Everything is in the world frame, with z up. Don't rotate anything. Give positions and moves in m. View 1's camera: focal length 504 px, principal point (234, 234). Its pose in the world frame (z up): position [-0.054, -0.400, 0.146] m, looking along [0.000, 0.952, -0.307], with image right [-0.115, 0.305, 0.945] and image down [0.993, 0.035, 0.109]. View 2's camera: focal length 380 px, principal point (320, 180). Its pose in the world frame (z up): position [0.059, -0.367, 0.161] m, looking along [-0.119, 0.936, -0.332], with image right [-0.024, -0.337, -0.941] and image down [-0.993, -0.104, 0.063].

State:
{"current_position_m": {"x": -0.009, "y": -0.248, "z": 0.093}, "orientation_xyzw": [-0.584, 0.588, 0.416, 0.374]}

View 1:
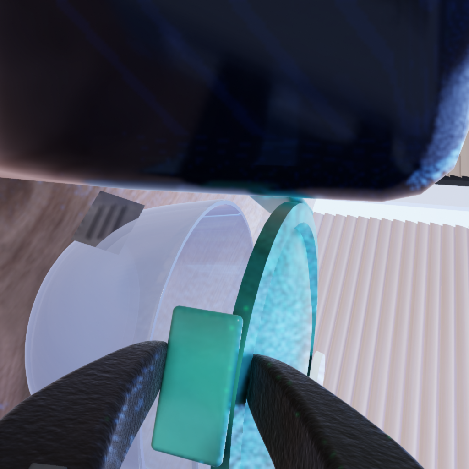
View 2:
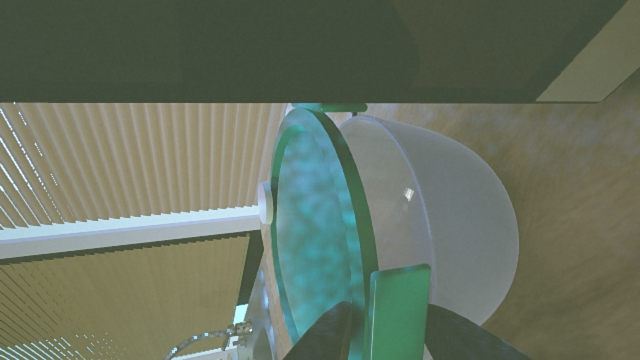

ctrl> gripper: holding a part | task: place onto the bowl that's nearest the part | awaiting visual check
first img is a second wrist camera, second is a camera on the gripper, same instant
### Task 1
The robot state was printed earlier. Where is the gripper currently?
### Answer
{"x": -0.009, "y": -0.248, "z": 0.093}
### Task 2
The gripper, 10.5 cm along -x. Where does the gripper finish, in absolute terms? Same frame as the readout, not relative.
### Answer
{"x": -0.114, "y": -0.248, "z": 0.093}
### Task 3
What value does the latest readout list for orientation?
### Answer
[-0.584, 0.588, 0.416, 0.374]
